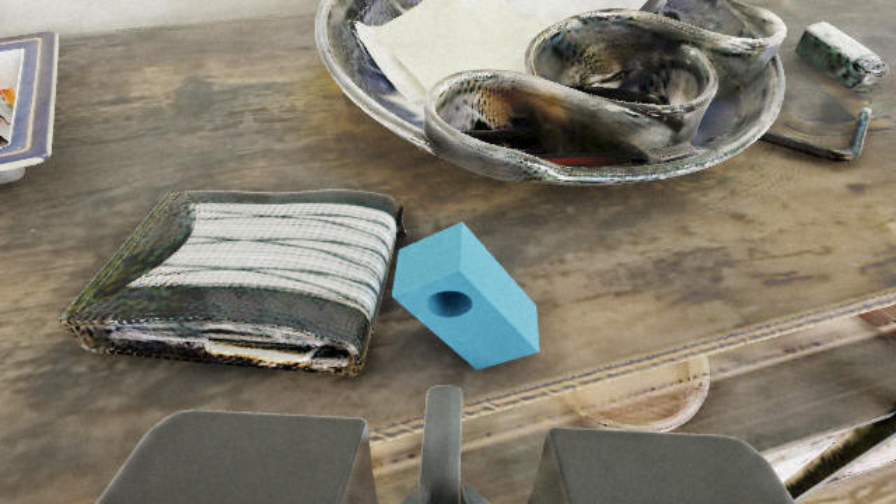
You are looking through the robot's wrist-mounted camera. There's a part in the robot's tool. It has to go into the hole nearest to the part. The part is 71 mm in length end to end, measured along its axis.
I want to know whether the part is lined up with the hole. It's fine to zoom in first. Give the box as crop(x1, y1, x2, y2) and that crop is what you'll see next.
crop(230, 154, 580, 504)
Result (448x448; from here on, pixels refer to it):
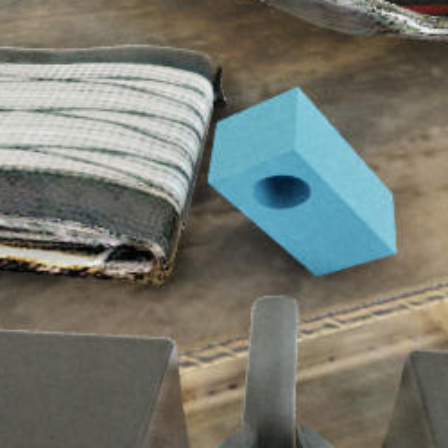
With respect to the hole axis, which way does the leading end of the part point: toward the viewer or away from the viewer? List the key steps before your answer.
Leading end at [275, 300]
30 mm back along its center line: [268, 431]
If it were straight, that would be at [267, 425]
The difference has a component of 7.5 px away from the viewer
At about 1.6 px/mm, that's 7.5 / 1.6 = 4.7 mm
Its tail end leans asin(4.7 / 30) = 9° that way, so its leading end points toward the viewer
Answer: toward
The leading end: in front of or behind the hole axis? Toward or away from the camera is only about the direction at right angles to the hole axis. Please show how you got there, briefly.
Leading end at [275, 300], hole at [281, 192]
Gap along the axis ≈ 28.2 mm
Pushed straight in, it lands at [281, 207]
Its miss has a component of 14.7 px away from the viewer
Scale that way ≈ 2.2 px/mm
Offset = 14.7 / 2.2 = 6.7 mm
Answer: behind
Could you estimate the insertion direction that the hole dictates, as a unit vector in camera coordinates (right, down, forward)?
[0.05, -0.74, 0.68]
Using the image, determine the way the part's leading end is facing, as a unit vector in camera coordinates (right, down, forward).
[0.05, -0.83, 0.55]
